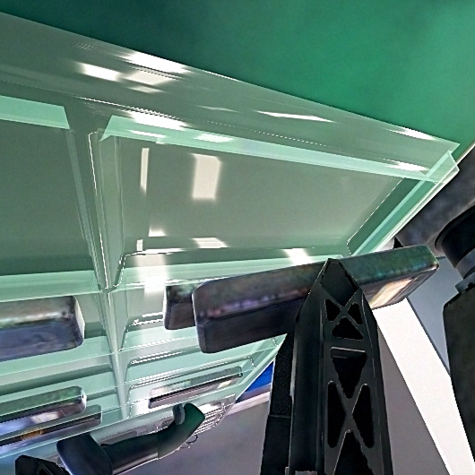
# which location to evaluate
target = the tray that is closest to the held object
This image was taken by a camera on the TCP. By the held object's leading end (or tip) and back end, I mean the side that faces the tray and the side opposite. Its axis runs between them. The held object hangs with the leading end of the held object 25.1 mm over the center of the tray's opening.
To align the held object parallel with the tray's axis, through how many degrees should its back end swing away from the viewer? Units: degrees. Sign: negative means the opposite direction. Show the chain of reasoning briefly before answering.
Leading end at [318, 281]
10 mm back along its center line: [325, 299]
If it were straight, that would be at [325, 299]
The difference has a component of 0.1 px toward the viewer
At about 0.65 px/mm, that's 0.1 / 0.65 = 0.2 mm
Its back end leans asin(0.2 / 10) = 1° that way, so its leading end points away from the viewer
=> 1
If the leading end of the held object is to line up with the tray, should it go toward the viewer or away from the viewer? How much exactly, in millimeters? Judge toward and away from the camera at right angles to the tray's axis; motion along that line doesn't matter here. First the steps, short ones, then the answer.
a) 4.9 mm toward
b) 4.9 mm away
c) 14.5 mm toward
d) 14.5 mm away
Leading end at [318, 281], tray at [289, 230]
Gap along the axis ≈ 25.1 mm
Pushed straight in, it lands at [302, 241]
Its miss has a component of 14.6 px away from the viewer
Scale that way ≈ 1.01 px/mm
Offset = 14.6 / 1.01 = 14.5 mm
=> c
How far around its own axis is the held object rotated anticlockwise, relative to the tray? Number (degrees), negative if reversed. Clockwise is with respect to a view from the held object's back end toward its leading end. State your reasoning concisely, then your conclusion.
Across its leading end, its midline runs from [196, 306] to [406, 263]
Matched to the tray, that would run from [197, 294] to [396, 273]
So it's rolled about 11° anticlockwise
=> 11
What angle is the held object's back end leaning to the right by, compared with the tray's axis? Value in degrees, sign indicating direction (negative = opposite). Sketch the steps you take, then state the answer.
Leading end at [318, 281]
10 mm back along its center line: [325, 299]
If it were straight, that would be at [325, 299]
The difference has a component of 0.1 px to the left
At about 2.09 px/mm, that's 0.1 / 2.09 = 0.0 mm
Its back end leans asin(0.0 / 10) = 0° that way
=> 0
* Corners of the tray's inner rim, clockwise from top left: [93, 132], [438, 182], [357, 264], [111, 287]
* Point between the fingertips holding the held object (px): [318, 285]
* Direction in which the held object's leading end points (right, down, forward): [-0.33, -0.79, 0.51]
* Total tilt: 1°
